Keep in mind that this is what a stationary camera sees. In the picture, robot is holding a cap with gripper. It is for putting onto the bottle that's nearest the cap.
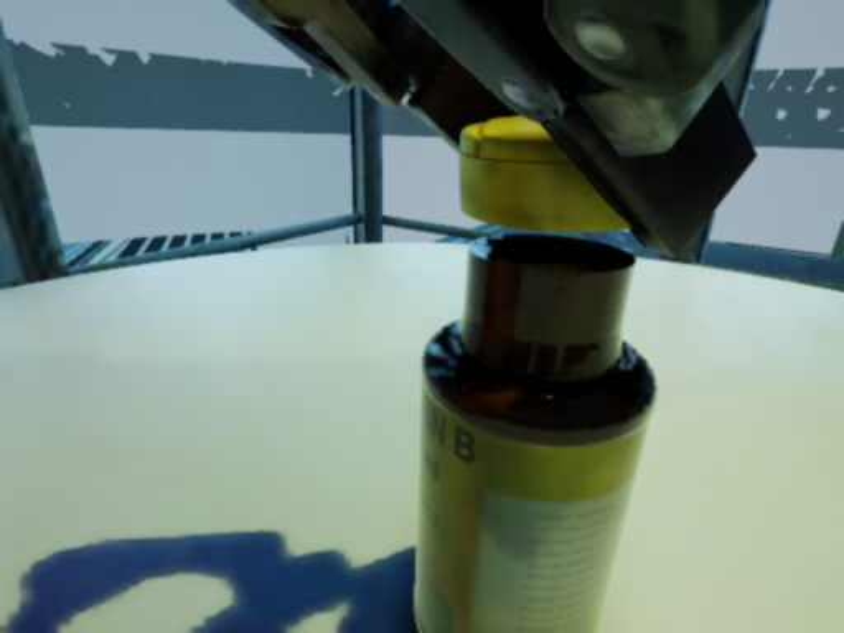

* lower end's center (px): (555, 206)
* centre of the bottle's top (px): (548, 250)
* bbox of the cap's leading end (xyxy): [460, 188, 660, 232]
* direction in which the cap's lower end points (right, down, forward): [0.03, 0.90, 0.44]
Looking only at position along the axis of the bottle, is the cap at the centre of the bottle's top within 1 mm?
no
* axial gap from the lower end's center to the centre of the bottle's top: 7.7 mm
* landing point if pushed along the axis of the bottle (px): (550, 242)
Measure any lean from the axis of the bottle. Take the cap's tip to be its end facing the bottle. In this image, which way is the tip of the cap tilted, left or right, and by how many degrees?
Right, 2 degrees
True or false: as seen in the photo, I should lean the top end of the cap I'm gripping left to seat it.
False
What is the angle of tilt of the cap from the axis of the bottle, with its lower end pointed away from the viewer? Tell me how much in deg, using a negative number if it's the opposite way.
5
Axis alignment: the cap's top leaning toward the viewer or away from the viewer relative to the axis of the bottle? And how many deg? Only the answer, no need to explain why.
toward, 5°
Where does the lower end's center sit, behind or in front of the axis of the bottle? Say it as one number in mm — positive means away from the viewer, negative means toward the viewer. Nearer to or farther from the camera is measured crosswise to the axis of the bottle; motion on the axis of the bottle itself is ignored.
7.6
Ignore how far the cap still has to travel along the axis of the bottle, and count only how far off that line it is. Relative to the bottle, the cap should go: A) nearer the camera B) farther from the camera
A
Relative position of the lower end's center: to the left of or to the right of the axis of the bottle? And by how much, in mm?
right, 0.2 mm
